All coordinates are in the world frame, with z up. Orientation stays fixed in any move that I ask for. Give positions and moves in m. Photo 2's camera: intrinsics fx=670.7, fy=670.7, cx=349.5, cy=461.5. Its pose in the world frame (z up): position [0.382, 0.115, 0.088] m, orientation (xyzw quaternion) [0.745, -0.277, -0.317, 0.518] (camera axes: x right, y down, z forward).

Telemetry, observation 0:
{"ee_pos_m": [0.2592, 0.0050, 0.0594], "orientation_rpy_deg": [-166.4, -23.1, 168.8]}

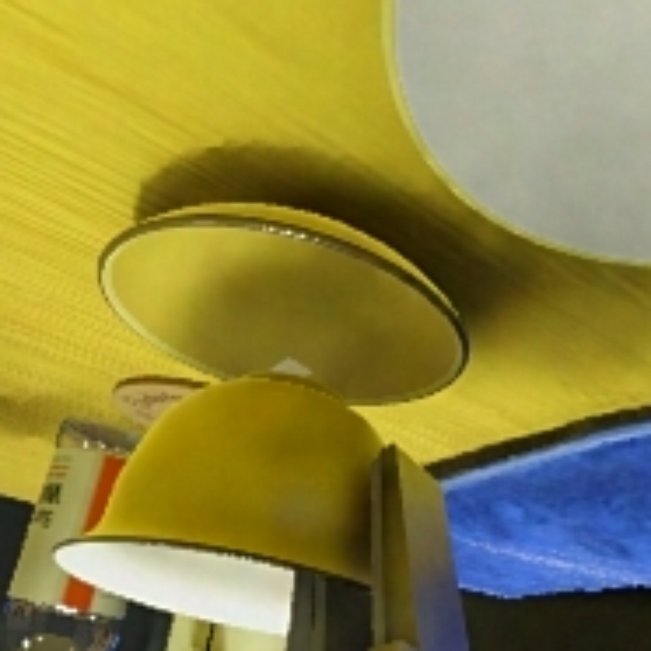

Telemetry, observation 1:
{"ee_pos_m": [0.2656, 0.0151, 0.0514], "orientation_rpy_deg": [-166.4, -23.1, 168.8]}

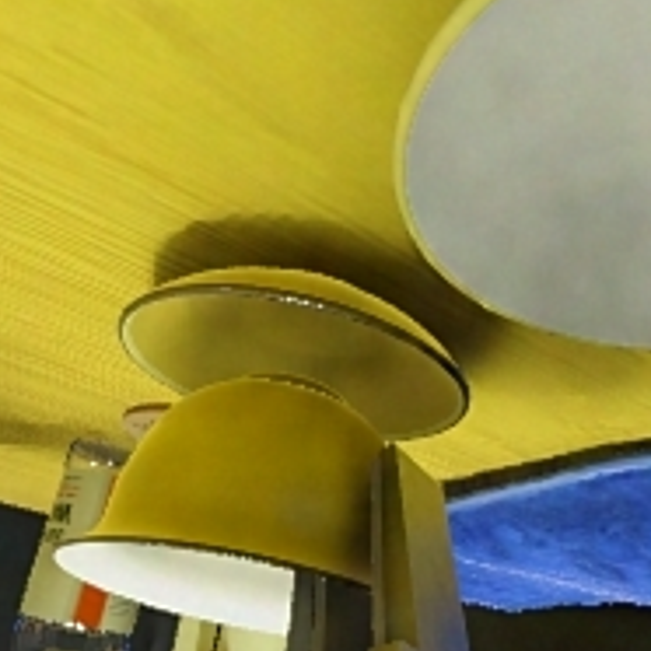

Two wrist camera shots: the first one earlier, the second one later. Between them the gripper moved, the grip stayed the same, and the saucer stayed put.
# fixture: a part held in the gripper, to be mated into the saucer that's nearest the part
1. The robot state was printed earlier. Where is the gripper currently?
[0.2656, 0.0151, 0.0514]
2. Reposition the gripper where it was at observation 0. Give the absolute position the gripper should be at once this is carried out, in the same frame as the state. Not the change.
[0.2592, 0.0050, 0.0594]
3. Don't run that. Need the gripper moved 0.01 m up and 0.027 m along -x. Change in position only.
[-0.0270, 0.0000, 0.0100]
